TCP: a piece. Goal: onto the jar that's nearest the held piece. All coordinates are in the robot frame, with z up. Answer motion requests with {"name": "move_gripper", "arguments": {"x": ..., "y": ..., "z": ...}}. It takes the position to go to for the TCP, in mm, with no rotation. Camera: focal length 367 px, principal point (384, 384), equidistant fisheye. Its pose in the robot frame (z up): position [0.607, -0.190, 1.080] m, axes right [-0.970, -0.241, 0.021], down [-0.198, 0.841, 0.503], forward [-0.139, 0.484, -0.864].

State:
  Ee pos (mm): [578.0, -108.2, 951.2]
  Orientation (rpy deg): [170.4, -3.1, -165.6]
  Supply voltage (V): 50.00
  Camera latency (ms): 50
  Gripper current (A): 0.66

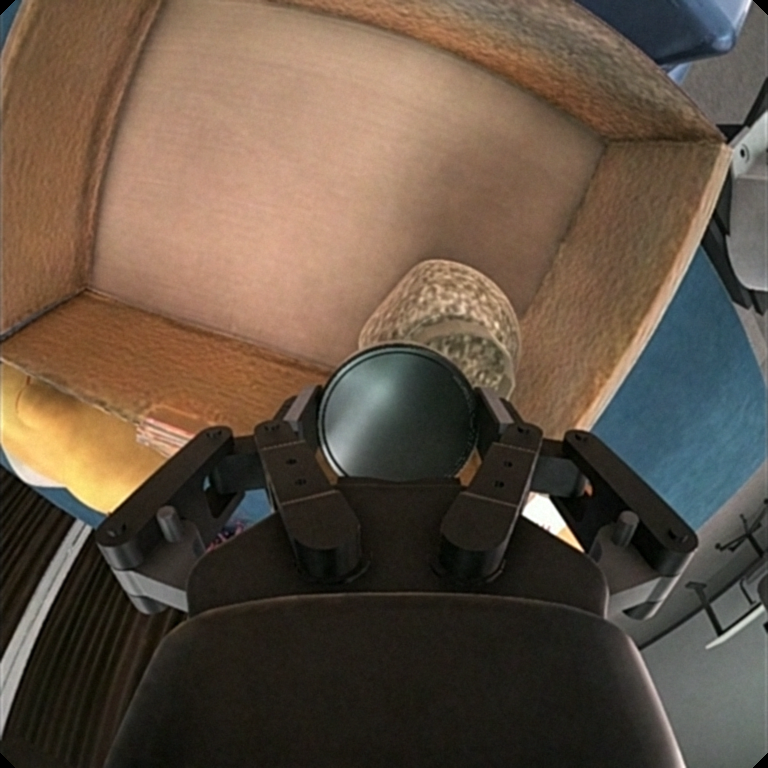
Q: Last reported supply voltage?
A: 50.00 V
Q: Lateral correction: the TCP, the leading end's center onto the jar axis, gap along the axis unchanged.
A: {"name": "move_gripper", "arguments": {"x": 550.0, "y": -118.3, "z": 951.2}}
